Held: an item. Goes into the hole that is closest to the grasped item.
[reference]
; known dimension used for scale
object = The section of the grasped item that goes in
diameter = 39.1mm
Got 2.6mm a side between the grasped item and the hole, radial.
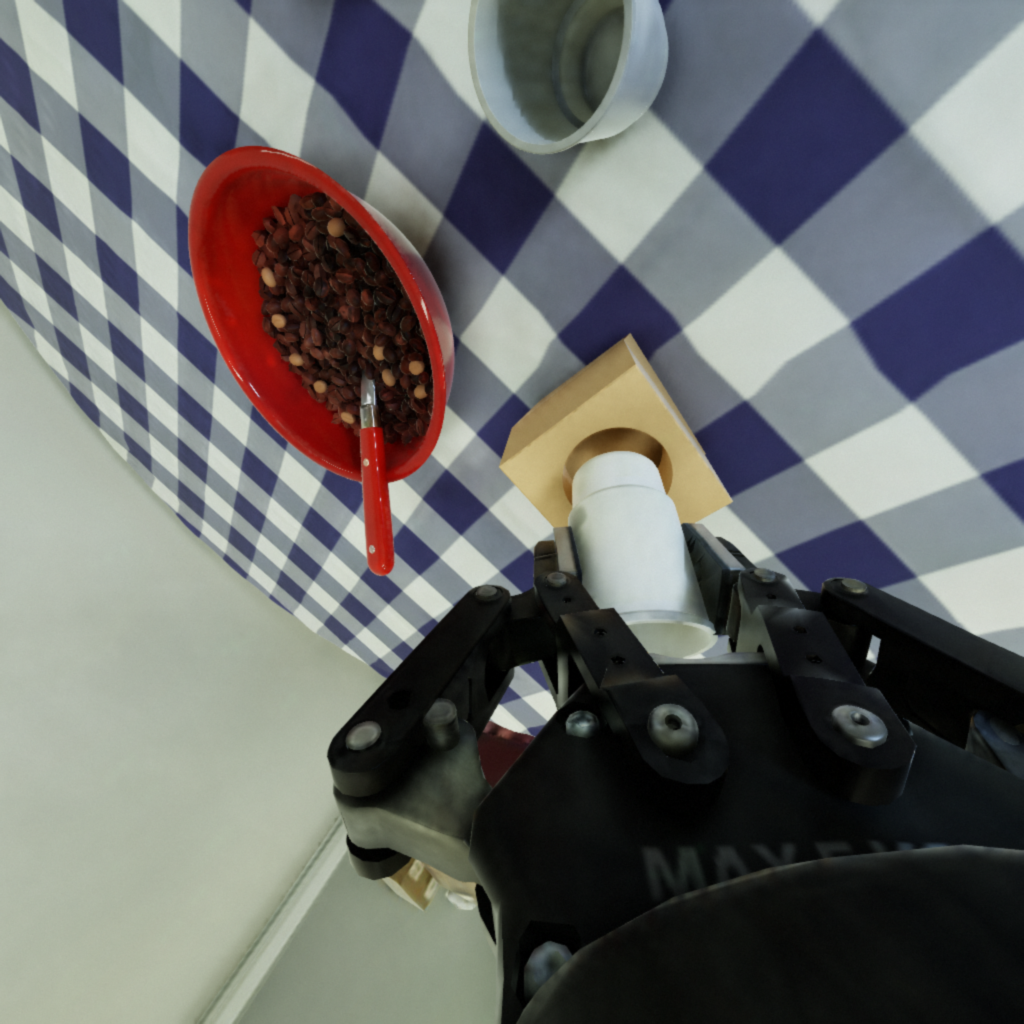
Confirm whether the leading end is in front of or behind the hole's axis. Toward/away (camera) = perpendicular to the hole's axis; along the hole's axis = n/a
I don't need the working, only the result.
in front

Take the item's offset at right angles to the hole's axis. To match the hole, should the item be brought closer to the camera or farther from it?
Farther

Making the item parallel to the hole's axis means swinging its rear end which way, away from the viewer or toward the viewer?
toward

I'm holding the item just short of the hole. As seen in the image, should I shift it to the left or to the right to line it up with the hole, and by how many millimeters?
To the right, 1 mm

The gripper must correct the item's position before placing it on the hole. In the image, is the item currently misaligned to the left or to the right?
To the left
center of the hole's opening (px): (616, 478)
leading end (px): (613, 473)
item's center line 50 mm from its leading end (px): (632, 590)
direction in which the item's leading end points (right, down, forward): [0.00, -0.83, 0.56]
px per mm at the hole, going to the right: 2.5
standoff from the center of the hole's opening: 6 mm
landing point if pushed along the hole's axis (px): (612, 466)
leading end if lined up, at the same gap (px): (617, 485)
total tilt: 26°
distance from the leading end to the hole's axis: 6 mm
